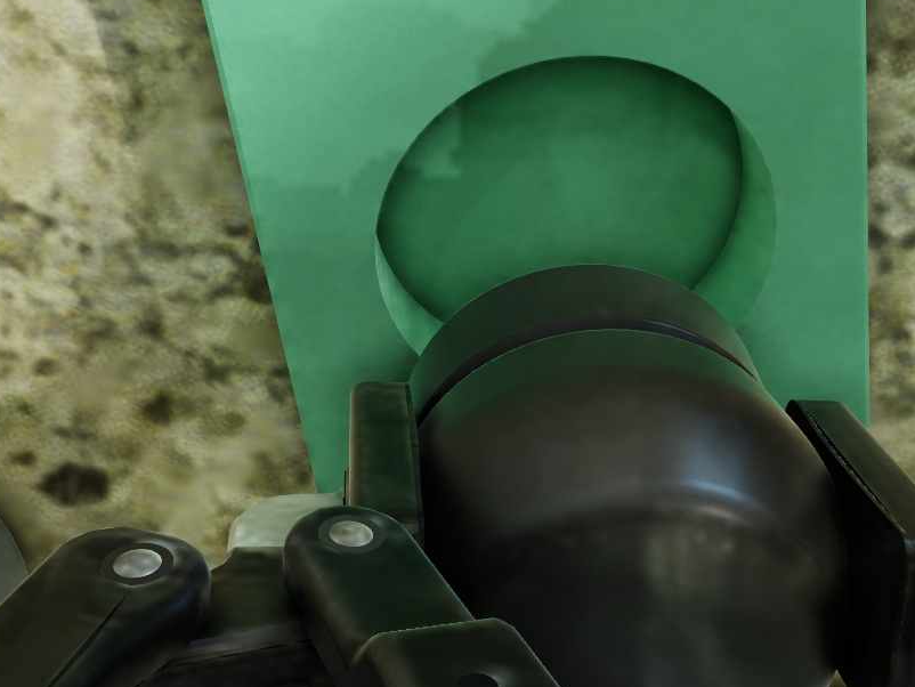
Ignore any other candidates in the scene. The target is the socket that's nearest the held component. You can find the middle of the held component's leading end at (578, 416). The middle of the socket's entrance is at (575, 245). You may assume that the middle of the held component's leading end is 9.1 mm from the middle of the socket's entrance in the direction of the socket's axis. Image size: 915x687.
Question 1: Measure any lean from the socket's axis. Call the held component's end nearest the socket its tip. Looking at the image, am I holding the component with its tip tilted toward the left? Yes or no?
No

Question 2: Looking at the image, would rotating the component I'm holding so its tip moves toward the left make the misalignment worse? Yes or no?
No

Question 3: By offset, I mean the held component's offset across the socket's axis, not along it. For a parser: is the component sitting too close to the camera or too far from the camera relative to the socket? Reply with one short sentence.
It is too far from the camera.

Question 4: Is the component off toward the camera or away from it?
away
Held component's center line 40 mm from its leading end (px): (632, 644)
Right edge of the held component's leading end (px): (756, 369)
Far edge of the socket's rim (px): (624, 403)
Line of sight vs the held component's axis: 37°
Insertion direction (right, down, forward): [-0.02, -0.43, 0.90]
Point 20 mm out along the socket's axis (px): (604, 327)
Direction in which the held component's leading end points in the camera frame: [0.01, -0.43, 0.90]
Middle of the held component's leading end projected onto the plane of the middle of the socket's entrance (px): (567, 377)
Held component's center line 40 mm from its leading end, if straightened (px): (644, 643)
